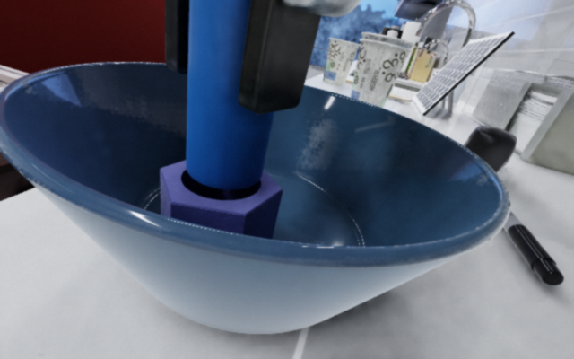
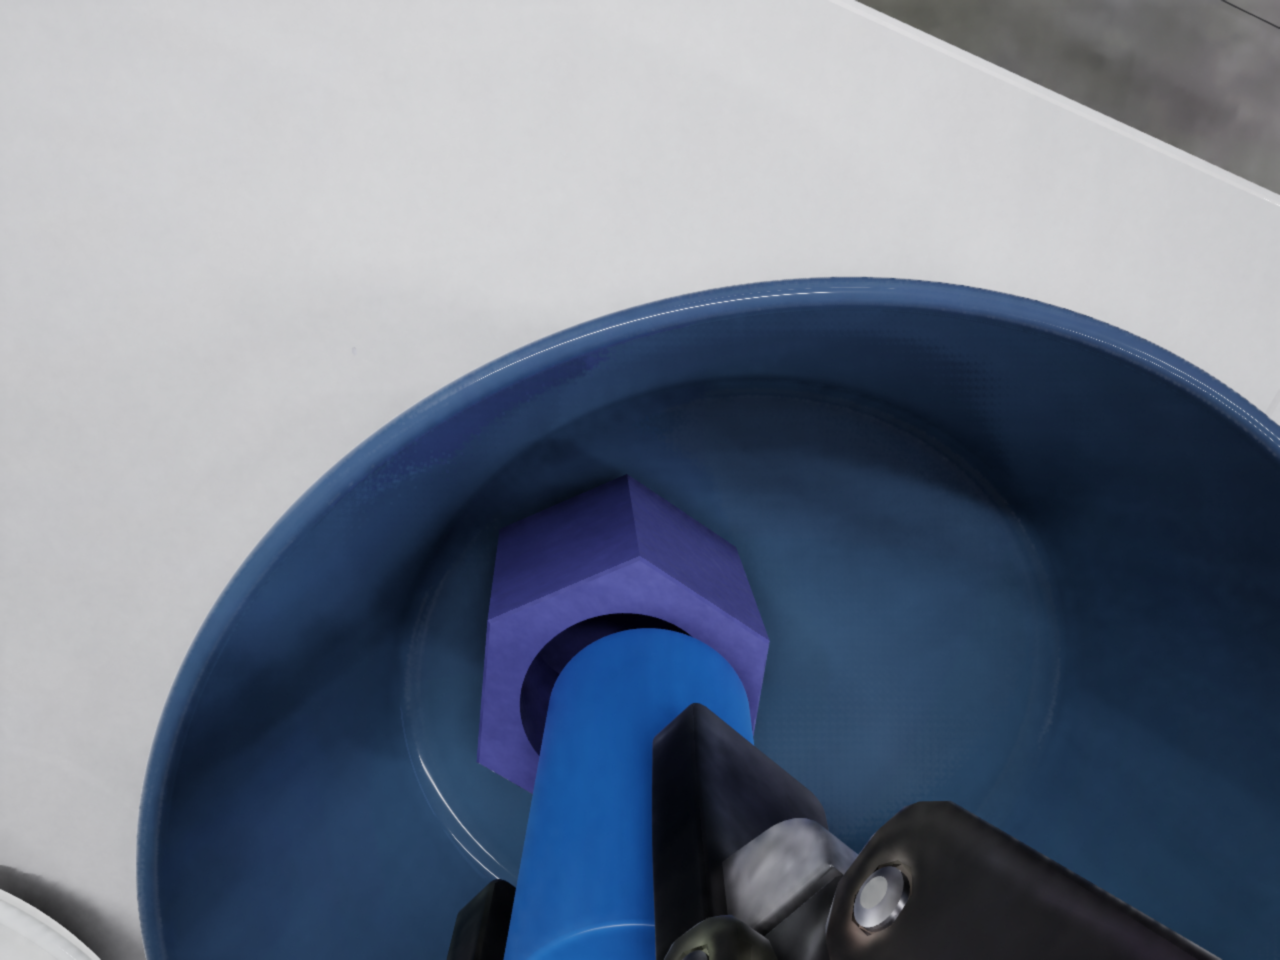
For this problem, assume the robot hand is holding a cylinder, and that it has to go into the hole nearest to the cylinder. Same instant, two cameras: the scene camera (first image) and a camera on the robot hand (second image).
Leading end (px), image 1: (225, 168)
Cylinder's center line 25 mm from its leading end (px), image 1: (232, 108)
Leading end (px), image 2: (648, 715)
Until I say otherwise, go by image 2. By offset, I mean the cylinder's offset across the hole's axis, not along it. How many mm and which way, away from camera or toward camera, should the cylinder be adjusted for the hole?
0.8 mm toward the camera.
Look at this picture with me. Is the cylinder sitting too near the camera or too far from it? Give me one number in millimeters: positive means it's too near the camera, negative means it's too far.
-0.8 mm
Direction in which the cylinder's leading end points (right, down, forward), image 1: [-0.21, 0.82, 0.53]
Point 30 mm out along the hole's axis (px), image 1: (230, 102)
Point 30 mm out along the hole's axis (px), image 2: (633, 830)
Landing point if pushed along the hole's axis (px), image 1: (224, 174)
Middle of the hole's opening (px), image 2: (621, 704)
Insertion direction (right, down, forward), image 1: [-0.20, 0.87, 0.46]
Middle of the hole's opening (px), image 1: (222, 178)
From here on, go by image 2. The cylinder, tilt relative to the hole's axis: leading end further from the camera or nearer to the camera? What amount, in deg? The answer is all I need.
0 degrees
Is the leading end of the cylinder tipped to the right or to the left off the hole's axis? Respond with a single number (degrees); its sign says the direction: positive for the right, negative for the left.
5
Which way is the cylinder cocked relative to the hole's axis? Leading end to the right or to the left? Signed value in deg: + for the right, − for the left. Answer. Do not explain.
5
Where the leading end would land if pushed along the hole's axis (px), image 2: (647, 706)
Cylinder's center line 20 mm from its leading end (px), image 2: (646, 798)
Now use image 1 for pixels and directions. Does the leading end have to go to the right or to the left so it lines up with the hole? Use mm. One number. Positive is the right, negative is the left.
-0.7
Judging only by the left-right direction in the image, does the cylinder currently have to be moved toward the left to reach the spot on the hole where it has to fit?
Yes
